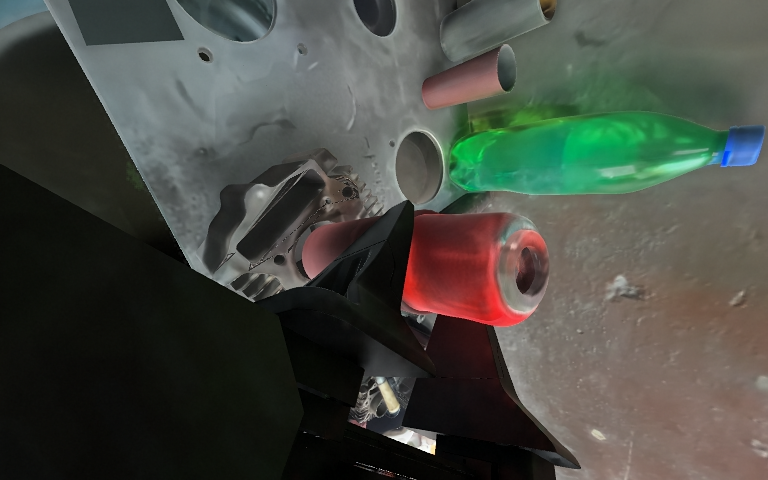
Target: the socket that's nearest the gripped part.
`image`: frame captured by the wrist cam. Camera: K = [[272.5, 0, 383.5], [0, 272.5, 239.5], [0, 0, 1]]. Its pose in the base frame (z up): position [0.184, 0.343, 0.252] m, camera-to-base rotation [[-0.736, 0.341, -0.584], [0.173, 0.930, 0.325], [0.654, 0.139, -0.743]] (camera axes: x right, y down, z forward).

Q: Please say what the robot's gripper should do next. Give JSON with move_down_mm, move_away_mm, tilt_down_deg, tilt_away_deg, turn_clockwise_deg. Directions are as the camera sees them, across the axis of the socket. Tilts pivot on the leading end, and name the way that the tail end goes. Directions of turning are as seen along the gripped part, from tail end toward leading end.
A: {"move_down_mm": 0.0, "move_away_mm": -0.5, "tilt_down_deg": 7, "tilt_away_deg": 8, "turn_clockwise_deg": 0}
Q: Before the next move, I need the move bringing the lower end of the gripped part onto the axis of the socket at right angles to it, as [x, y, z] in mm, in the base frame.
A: [0.4, -0.4, 0.0]
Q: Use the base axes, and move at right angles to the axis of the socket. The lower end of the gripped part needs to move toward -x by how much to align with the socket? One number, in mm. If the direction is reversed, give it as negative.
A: -0.4
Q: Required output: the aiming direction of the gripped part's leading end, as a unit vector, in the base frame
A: [-0.03, 0.18, -0.98]
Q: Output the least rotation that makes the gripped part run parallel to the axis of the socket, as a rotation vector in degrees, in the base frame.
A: [-10, -2, 0]
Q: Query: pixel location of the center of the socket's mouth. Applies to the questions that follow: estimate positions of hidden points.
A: (326, 253)
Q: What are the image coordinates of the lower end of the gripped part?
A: (333, 255)
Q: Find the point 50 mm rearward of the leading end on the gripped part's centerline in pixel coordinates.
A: (371, 258)
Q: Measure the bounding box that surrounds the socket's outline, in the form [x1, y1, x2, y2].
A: [296, 221, 352, 283]
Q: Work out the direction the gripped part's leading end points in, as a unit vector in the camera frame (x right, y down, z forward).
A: [-0.59, 0.02, 0.80]
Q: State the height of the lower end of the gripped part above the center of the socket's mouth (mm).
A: 9.3 mm
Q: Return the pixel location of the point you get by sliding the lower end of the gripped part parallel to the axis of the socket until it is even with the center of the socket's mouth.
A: (326, 253)
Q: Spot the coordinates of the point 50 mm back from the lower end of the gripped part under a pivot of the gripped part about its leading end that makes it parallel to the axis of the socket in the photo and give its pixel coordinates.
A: (376, 270)
